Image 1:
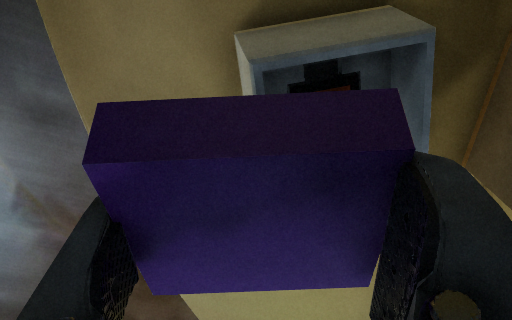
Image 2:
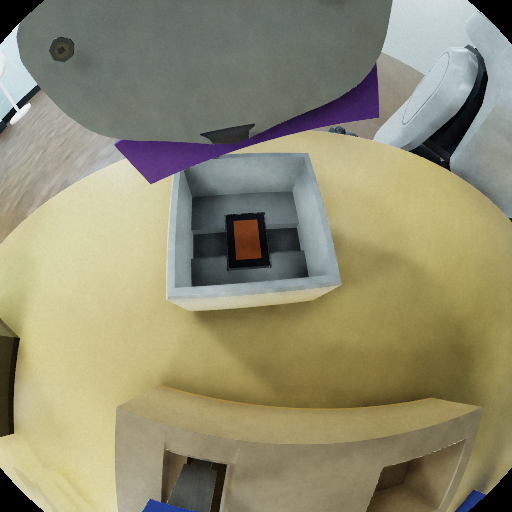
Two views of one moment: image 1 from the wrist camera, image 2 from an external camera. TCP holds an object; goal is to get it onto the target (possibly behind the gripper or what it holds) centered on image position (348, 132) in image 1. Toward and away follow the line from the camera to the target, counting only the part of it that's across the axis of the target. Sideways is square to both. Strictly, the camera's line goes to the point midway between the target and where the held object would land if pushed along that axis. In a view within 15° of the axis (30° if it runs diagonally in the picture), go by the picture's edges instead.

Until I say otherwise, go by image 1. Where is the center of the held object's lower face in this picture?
(253, 182)
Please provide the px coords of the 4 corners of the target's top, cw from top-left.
(249, 62), (438, 28), (428, 188), (271, 221)
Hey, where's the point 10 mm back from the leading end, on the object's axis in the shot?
(254, 213)
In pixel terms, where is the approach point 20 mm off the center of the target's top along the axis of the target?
(371, 162)
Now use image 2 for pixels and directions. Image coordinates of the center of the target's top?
(248, 210)
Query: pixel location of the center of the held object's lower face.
(251, 98)
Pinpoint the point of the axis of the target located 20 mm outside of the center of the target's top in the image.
(250, 172)
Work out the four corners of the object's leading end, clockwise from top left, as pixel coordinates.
(188, 99), (317, 58), (379, 118), (150, 185)
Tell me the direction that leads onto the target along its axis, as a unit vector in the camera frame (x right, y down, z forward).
[-0.06, 0.33, 0.94]
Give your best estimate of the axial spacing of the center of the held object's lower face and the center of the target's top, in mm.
22.7
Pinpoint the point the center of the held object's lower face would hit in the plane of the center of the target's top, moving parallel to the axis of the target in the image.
(248, 142)
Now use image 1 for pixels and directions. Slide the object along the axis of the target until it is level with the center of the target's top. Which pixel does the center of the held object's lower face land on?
(242, 144)
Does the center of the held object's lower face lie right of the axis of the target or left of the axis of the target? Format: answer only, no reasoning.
Left
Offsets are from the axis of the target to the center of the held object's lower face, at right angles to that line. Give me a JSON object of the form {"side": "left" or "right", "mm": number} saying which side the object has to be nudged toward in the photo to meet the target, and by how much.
{"side": "right", "mm": 31.5}
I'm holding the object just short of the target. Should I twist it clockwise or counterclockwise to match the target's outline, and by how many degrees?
Counterclockwise, 2 degrees.
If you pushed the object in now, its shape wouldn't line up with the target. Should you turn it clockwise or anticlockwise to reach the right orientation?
Turn it anticlockwise.
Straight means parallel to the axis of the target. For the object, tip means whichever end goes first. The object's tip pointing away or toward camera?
toward
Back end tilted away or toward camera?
away
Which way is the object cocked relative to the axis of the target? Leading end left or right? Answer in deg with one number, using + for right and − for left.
17
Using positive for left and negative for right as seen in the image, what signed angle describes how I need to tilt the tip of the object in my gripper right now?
17°
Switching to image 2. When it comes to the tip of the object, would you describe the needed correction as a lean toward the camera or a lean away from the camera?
Away
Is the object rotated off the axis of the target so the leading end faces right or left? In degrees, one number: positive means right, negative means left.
23
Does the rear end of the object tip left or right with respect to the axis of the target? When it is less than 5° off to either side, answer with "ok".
Left
